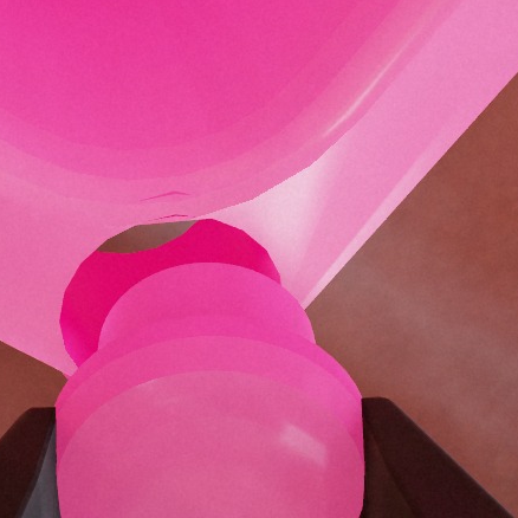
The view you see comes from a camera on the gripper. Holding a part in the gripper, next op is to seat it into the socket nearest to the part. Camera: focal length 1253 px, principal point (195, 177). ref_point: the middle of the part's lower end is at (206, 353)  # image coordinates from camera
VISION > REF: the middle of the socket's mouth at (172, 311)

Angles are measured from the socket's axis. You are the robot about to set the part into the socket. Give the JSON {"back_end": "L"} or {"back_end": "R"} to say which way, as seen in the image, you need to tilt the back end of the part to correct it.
{"back_end": "R"}

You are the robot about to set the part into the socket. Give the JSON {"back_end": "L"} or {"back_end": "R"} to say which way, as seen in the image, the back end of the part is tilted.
{"back_end": "L"}

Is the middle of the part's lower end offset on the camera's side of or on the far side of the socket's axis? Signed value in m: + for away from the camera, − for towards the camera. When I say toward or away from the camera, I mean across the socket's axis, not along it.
0.0007

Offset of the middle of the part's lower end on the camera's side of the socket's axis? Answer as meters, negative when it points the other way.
-0.0007
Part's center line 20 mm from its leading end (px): (210, 493)
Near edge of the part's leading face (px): (178, 265)
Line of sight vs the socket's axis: 36°
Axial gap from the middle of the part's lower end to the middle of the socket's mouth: 0.0078 m
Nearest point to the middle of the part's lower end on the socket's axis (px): (186, 354)
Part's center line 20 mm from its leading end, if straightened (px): (253, 487)
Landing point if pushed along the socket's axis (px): (191, 310)
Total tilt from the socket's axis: 11°
